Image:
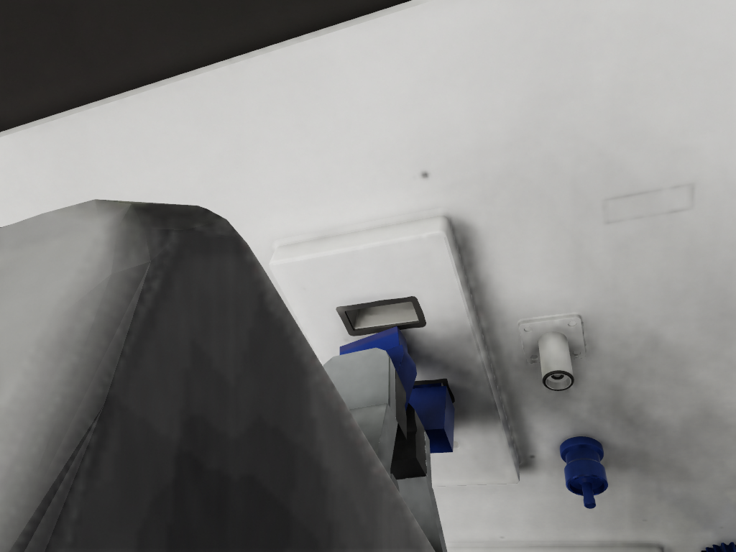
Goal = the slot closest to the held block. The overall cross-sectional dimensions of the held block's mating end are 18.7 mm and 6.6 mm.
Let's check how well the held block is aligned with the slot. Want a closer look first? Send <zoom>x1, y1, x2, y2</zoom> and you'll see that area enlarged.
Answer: <zoom>300, 270, 440, 410</zoom>
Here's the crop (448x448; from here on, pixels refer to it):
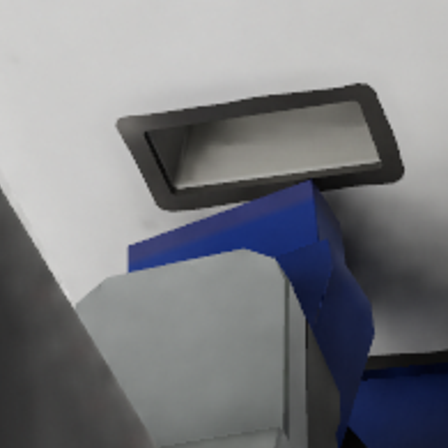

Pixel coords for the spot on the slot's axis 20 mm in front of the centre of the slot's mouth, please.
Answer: (230,320)

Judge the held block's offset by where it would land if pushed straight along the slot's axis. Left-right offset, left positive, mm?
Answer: 1.1 mm

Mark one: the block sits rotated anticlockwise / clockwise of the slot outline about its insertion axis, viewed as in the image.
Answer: anticlockwise

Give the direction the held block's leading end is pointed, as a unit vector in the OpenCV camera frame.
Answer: [-0.04, -0.65, 0.76]

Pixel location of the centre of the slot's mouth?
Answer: (262,149)

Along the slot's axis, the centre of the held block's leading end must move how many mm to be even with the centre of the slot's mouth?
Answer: 3.0 mm

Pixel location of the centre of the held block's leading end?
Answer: (233,235)

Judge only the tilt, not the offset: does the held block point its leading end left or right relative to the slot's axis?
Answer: left

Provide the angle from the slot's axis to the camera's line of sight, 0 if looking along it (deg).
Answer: 45

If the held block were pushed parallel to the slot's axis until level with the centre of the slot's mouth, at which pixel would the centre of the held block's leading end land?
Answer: (238,211)

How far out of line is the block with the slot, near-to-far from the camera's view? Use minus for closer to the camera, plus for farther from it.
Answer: +8.5 mm

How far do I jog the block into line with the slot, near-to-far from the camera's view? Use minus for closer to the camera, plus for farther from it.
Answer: -8.5 mm
